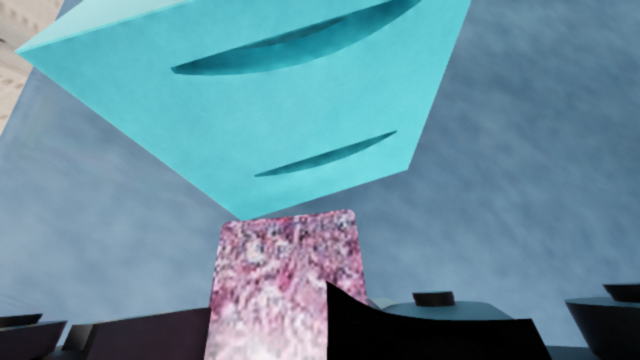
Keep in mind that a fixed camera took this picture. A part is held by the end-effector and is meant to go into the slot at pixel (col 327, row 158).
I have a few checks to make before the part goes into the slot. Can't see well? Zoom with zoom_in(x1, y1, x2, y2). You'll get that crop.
zoom_in(120, 20, 460, 360)
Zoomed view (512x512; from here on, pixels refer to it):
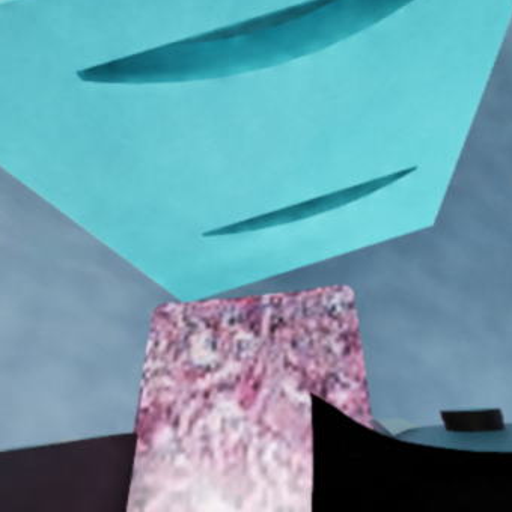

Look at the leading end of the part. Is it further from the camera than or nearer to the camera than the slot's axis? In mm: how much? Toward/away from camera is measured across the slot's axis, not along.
further, 12.1 mm

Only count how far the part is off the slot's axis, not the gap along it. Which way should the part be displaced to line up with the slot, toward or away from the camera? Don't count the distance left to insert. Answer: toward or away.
toward

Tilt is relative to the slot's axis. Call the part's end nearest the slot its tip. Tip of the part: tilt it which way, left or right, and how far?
12° to the left

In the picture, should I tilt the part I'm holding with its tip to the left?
Yes

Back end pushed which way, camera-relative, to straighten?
Toward the camera.

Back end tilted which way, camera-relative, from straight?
Away from the camera.

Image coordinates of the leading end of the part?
(251, 295)

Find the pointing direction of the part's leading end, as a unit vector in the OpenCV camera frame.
[-0.06, -0.88, 0.47]

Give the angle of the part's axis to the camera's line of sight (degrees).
72°

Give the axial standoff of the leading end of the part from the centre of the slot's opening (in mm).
14.3 mm

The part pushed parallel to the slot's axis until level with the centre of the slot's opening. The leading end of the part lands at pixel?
(243, 252)

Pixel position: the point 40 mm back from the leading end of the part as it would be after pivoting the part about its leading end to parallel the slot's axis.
(284, 473)
